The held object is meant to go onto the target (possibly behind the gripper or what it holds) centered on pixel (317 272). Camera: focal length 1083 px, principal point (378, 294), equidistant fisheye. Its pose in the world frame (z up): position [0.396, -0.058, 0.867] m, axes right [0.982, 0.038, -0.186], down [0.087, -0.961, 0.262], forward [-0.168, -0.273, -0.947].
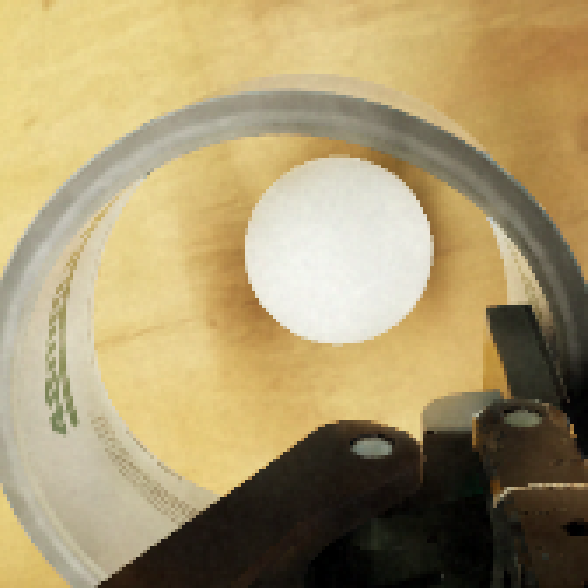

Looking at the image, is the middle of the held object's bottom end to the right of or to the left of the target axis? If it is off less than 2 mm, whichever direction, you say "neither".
neither

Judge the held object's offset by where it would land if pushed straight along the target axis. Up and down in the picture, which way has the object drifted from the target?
Down

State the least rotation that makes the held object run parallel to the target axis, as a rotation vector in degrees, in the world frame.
[2, -12, 0]

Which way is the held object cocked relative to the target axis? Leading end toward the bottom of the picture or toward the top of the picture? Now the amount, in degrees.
down, 1.4 deg

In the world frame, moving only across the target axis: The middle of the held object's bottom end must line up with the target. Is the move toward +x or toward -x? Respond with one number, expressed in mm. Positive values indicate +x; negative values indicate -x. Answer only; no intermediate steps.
0.5

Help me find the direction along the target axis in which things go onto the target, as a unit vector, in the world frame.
[0.00, 0.00, -1.00]

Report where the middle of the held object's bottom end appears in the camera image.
(295, 314)

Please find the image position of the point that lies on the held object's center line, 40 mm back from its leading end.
(282, 384)

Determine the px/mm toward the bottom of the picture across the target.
4.9

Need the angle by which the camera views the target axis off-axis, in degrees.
19.9 deg

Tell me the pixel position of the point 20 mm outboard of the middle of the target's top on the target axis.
(290, 299)

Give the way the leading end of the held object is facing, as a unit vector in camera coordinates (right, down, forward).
[-0.02, -0.24, 0.97]

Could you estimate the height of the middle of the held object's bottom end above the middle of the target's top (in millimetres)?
14.3 mm

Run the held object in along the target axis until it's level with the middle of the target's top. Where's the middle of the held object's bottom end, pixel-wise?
(314, 294)
